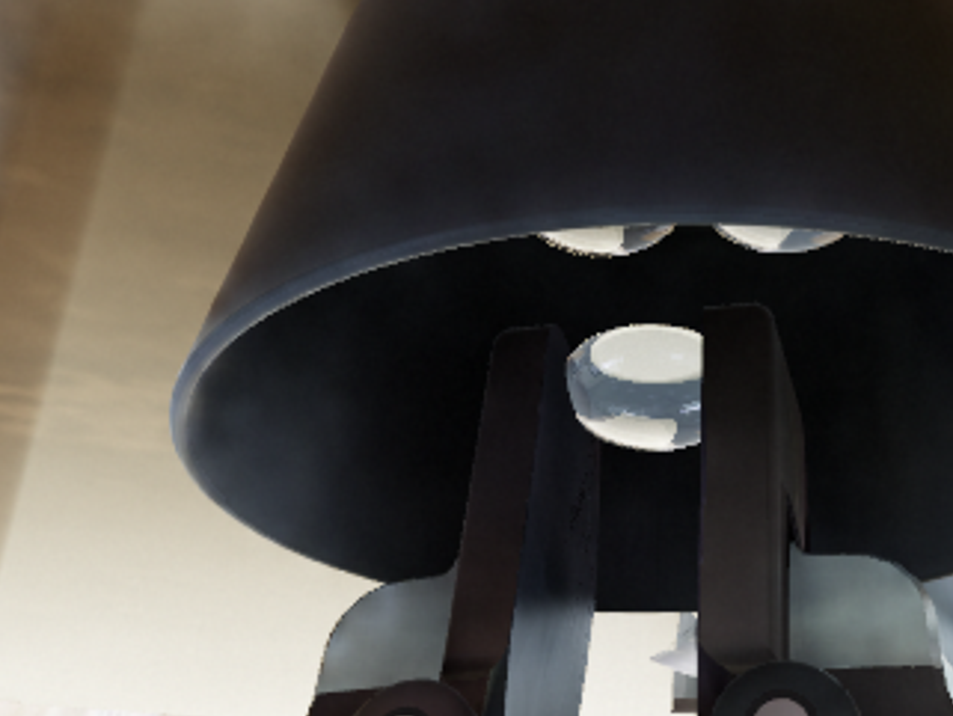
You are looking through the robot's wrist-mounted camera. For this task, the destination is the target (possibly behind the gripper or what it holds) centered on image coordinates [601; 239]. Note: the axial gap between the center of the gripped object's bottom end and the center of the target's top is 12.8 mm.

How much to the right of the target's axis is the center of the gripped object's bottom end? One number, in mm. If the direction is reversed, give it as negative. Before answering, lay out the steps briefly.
Leading end at (652, 355), target at (601, 239)
Gap along the axis ≈ 12.8 mm
Pushed straight on, it lands at (650, 248)
Its miss has a component of 48.5 px to the right
Scale that way ≈ 9.05 px/mm
Offset = 48.5 / 9.05 = 5.4 mm
Answer: 5.4
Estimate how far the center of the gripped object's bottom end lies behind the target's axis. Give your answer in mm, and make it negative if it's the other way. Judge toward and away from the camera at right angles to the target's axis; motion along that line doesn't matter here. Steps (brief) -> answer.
Leading end at (652, 355), target at (601, 239)
Gap along the axis ≈ 12.8 mm
Pushed straight on, it lands at (650, 248)
Its miss has a component of 9.5 px away from the viewer
Scale that way ≈ 4.42 px/mm
Offset = 9.5 / 4.42 = 2.1 mm
Answer: 2.1
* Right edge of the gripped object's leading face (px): (737, 356)
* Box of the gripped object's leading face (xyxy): [567, 315, 737, 391]
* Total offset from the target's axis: 5.8 mm
